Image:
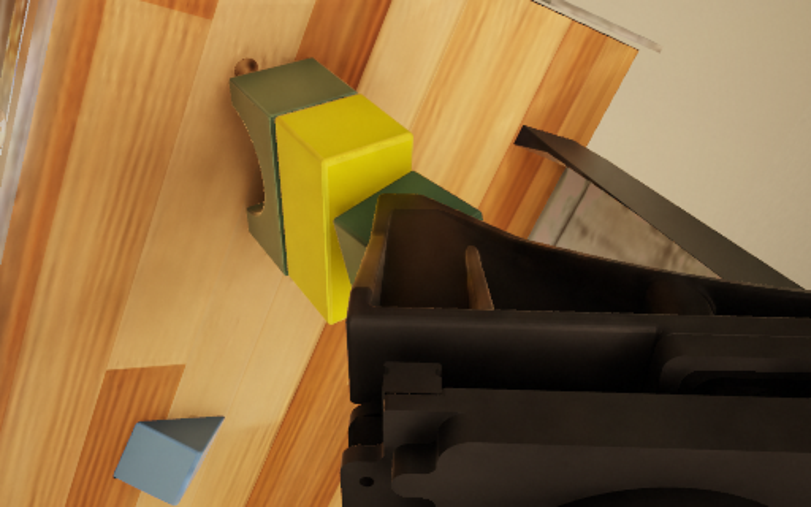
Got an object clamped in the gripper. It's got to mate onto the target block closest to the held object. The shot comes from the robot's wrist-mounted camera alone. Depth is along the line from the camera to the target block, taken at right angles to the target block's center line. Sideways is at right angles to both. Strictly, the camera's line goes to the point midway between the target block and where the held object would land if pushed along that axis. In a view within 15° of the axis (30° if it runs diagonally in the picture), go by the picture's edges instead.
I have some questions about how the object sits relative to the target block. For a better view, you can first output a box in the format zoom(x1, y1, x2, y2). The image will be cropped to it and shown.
zoom(230, 50, 650, 470)
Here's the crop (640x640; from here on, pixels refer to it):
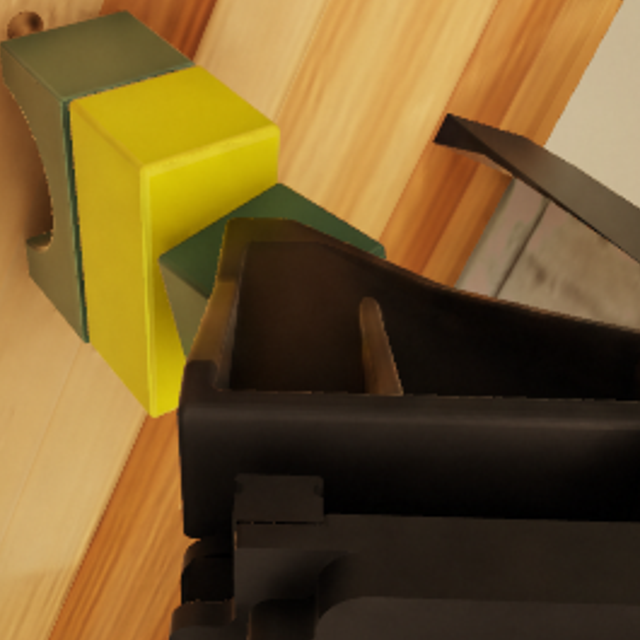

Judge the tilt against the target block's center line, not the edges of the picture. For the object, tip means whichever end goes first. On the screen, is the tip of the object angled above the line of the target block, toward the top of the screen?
No

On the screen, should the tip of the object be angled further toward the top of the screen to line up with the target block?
Yes

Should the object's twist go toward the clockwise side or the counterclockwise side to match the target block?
clockwise

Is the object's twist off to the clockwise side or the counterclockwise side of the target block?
counterclockwise

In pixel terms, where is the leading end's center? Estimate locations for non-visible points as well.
(231, 275)

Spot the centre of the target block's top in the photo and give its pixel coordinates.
(214, 283)

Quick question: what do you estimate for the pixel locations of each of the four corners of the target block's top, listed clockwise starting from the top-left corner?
(142, 171), (283, 126), (270, 370), (152, 422)

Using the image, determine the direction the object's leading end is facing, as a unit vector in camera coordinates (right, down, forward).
[-0.63, -0.46, 0.63]

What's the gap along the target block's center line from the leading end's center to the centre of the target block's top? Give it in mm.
2.0 mm

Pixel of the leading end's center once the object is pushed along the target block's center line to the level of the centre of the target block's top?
(225, 270)

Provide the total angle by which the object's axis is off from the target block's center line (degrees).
6
